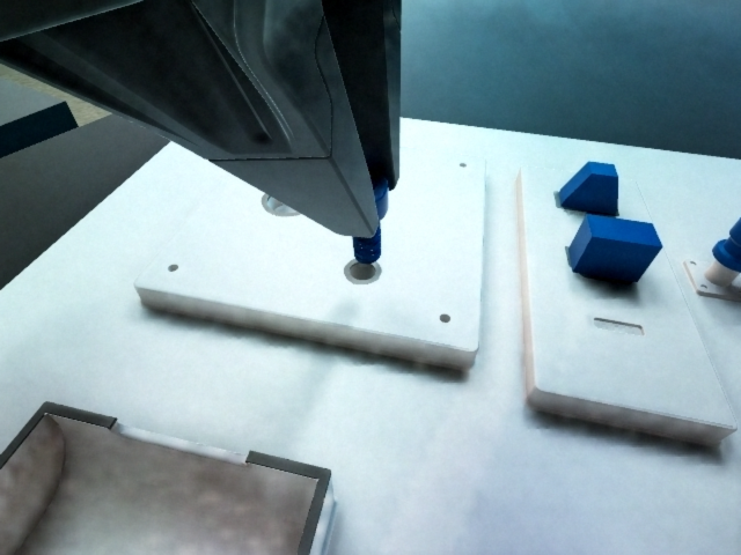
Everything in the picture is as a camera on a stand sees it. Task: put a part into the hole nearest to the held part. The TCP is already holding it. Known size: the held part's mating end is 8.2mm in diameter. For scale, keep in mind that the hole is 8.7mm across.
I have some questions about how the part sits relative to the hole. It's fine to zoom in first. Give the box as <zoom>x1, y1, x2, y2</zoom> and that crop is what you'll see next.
<zoom>280, 210, 400, 330</zoom>
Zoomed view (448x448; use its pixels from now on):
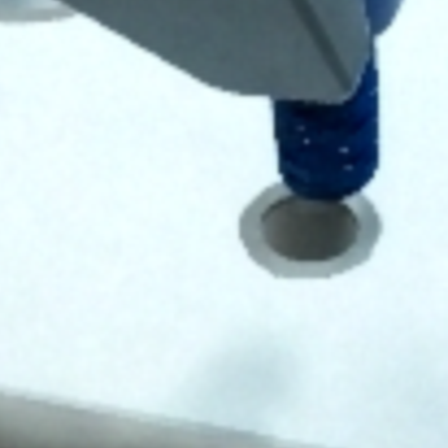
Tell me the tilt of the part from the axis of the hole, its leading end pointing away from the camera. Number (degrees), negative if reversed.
12
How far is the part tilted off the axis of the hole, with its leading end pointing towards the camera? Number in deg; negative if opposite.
-12
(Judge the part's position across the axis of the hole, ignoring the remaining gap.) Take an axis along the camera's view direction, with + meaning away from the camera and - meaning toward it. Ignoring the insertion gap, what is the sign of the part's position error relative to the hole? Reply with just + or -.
-
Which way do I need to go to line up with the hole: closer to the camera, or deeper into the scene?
Deeper into the scene.
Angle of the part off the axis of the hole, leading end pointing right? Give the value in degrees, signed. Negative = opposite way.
4
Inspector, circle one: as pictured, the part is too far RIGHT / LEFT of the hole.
Right
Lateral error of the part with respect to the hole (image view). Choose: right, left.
Right
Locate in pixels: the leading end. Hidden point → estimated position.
[328, 161]
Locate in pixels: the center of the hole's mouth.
[309, 226]
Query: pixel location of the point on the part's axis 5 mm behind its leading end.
[325, 124]
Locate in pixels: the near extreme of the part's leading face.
[328, 204]
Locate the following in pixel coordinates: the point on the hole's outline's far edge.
[310, 192]
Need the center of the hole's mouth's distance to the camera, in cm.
13.8 cm
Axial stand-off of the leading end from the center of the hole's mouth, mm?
13.7 mm
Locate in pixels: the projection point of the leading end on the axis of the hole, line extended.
[311, 110]
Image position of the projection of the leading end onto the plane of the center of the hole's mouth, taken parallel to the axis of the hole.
[325, 277]
